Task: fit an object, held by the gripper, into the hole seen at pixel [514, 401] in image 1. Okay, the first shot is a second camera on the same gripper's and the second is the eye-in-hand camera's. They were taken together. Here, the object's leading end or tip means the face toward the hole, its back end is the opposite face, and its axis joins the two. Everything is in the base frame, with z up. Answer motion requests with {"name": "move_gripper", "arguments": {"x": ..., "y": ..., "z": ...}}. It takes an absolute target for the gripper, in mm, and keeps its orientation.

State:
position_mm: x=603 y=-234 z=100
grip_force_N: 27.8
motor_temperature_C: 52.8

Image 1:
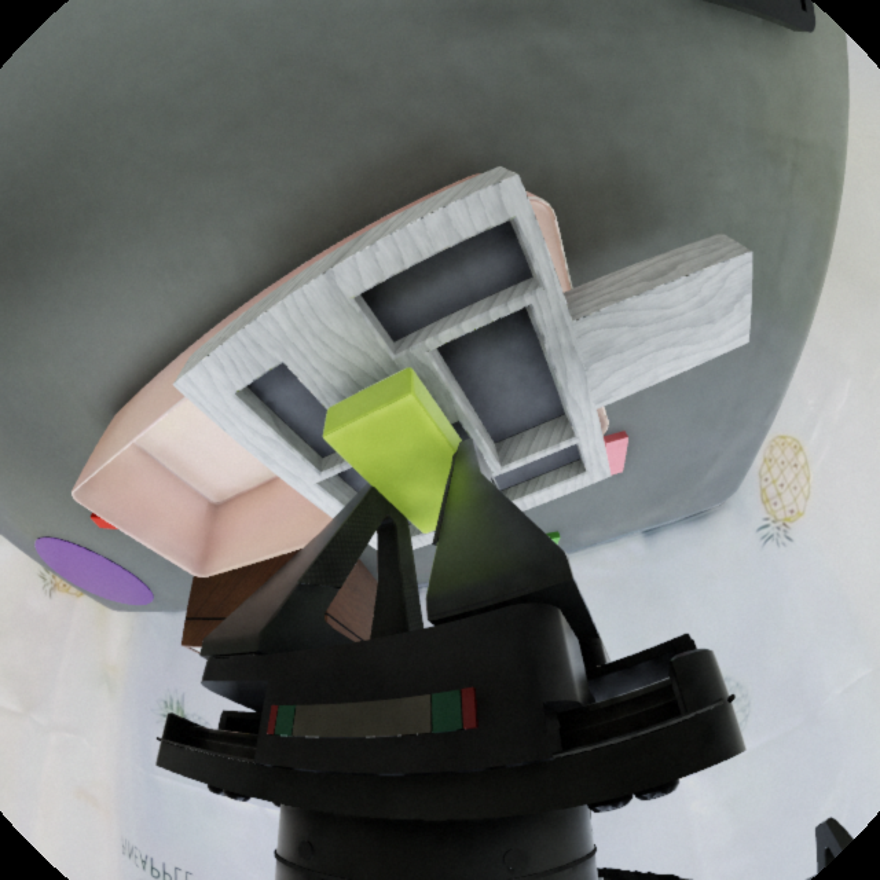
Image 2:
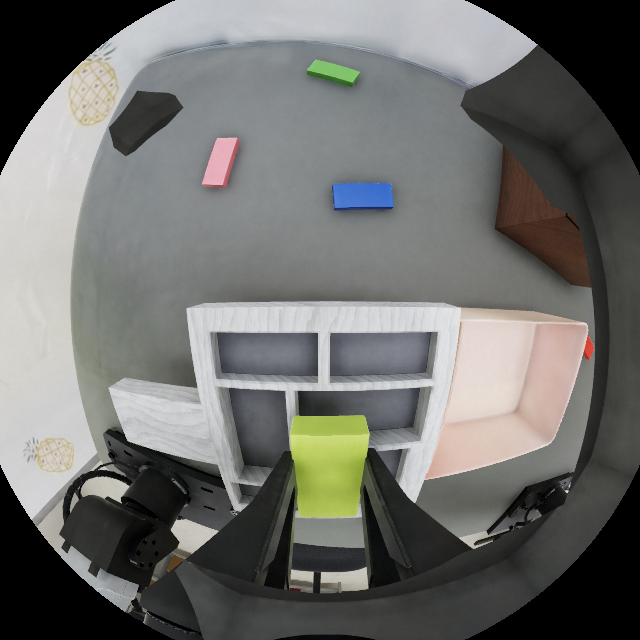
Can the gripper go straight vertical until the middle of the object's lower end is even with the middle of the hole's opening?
{"name": "move_gripper", "arguments": {"x": 603, "y": -234, "z": 93}}
